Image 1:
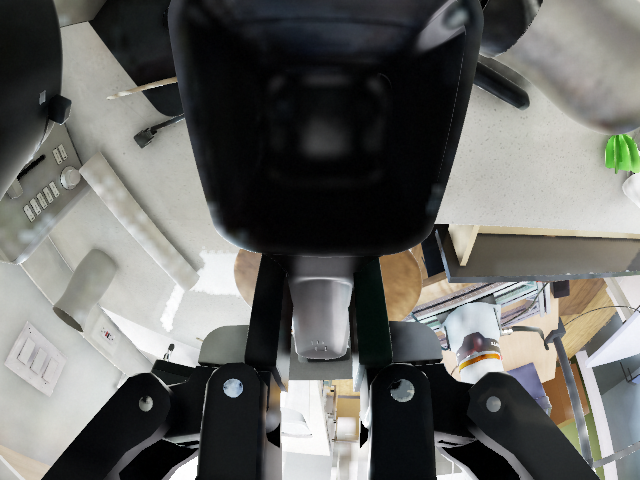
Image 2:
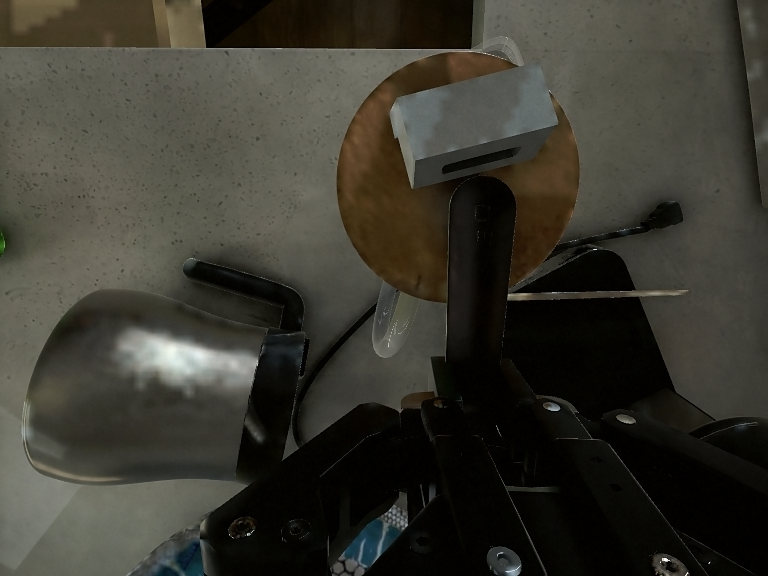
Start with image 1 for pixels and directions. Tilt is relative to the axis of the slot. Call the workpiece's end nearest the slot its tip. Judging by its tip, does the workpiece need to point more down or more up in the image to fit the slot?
up
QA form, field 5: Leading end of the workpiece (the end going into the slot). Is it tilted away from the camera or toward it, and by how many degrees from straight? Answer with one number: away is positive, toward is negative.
15°
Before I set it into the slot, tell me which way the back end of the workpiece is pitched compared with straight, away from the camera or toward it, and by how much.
Toward the camera by 15°
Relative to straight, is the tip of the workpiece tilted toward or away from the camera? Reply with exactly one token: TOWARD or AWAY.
AWAY
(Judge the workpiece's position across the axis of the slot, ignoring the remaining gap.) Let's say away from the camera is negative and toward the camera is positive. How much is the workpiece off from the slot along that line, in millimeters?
+0.8 mm
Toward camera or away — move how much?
0.8 mm away from the camera.
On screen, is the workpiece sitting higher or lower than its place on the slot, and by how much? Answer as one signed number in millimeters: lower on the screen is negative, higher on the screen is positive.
-1.3 mm
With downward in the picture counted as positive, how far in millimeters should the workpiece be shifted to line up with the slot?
-1.3 mm
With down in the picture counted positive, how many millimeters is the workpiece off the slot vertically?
1.3 mm
